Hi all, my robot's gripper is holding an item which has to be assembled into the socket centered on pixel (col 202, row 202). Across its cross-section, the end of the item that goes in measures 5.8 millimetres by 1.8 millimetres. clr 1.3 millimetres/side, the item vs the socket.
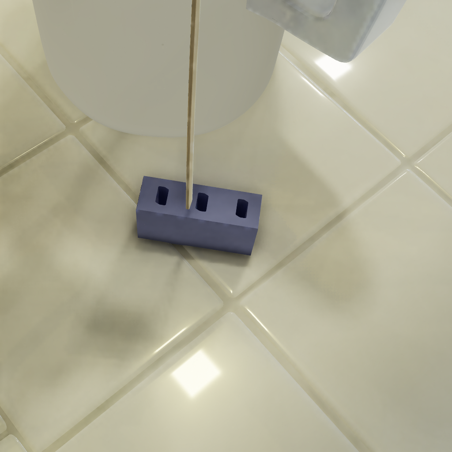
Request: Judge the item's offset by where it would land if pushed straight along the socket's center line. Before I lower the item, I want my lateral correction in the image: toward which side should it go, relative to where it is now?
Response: The right.
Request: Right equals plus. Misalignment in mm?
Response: -5.1 mm
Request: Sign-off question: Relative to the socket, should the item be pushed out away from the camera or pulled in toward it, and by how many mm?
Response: Out away from the camera, 4.8 mm
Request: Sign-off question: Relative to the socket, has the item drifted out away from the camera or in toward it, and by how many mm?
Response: In toward the camera, 4.8 mm
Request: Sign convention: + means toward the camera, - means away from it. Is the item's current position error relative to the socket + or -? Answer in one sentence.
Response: The error is +.
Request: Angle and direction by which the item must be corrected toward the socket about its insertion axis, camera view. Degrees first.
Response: 7° counterclockwise
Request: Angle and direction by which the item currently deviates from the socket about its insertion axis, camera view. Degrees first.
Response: 7° clockwise
